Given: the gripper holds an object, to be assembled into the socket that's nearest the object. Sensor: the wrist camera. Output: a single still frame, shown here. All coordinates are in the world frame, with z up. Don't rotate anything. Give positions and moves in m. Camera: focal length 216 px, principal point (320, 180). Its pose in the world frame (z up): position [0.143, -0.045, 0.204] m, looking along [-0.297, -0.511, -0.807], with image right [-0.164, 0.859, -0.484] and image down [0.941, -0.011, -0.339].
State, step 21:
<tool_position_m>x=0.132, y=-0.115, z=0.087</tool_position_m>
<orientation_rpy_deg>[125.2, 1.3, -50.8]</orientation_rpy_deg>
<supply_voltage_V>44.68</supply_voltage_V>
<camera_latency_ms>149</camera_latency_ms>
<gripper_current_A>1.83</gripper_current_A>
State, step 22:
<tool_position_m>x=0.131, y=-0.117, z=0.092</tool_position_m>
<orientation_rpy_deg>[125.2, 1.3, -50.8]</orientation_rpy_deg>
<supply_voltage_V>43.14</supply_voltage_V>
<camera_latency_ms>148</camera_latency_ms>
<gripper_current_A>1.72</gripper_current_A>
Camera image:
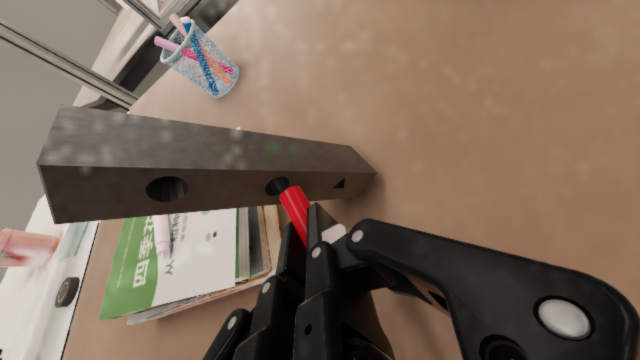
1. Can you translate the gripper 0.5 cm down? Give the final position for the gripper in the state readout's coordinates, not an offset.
x=0.131, y=-0.117, z=0.087

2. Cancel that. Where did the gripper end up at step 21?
x=0.132, y=-0.115, z=0.087
